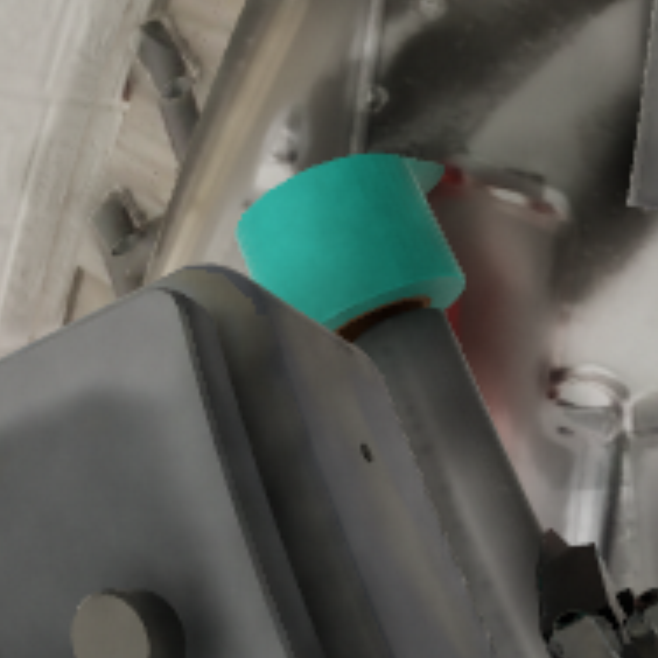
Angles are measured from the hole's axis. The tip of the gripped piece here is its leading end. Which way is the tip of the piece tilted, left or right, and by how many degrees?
Right, 3 degrees
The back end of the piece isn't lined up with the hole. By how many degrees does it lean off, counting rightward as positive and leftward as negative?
-3°
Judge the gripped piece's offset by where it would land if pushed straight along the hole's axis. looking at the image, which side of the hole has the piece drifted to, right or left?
right
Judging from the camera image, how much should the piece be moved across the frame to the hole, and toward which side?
4.3 mm toward the left
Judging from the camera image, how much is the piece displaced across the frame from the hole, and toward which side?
4.3 mm toward the right
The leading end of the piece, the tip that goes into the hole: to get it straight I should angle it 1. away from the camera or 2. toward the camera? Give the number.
2
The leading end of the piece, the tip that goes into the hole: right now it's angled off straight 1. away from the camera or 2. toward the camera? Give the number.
1
